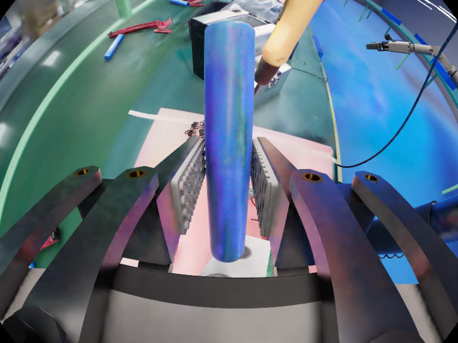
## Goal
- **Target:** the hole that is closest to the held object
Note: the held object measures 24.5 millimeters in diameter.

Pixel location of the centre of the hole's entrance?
(220, 285)
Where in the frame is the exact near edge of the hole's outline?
(217, 296)
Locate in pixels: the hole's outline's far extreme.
(222, 275)
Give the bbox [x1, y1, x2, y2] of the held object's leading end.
[211, 240, 243, 263]
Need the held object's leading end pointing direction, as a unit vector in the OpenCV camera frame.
[-0.01, 0.92, 0.40]
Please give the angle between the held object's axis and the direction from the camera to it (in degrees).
42
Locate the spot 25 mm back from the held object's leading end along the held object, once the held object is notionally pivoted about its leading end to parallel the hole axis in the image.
(233, 222)
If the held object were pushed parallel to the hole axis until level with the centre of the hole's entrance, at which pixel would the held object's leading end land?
(220, 282)
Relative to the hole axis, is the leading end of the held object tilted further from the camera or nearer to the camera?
Further
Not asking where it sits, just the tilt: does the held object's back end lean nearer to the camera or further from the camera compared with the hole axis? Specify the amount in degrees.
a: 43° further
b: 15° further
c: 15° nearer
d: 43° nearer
c
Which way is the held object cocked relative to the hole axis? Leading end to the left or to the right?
Right
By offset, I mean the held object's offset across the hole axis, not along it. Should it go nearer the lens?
Yes
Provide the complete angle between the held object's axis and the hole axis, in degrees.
17
